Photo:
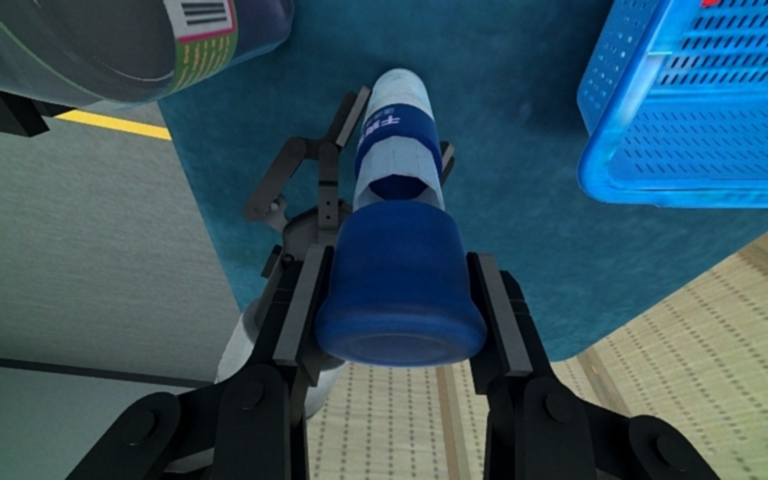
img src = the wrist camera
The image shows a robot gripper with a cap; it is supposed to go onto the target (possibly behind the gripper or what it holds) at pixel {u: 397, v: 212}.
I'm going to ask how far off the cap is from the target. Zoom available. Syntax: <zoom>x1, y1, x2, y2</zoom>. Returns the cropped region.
<zoom>240, 80, 520, 360</zoom>
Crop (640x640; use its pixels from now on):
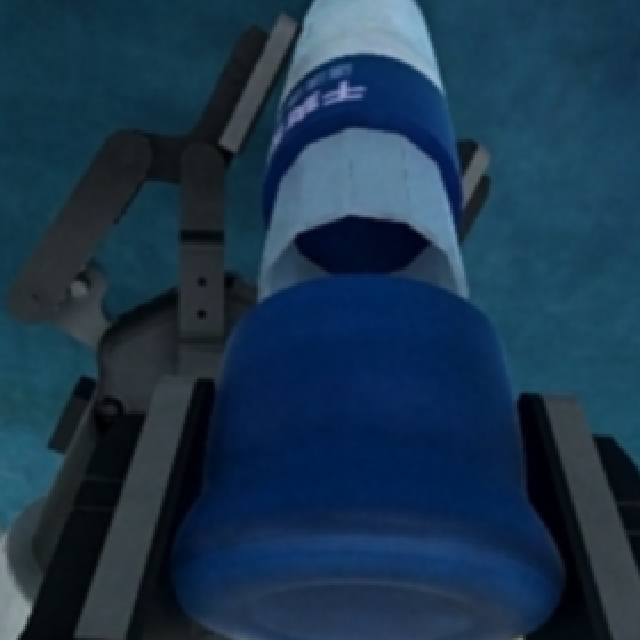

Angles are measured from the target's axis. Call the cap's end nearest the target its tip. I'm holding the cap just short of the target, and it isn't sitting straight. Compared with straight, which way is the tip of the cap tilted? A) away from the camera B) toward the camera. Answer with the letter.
B

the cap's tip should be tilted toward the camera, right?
no
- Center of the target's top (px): [360, 303]
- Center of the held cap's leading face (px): [363, 374]
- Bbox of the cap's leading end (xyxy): [224, 274, 506, 444]
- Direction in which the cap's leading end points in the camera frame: [0.04, -0.79, 0.61]
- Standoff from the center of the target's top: 19 mm
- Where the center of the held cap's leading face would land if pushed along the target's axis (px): [363, 303]
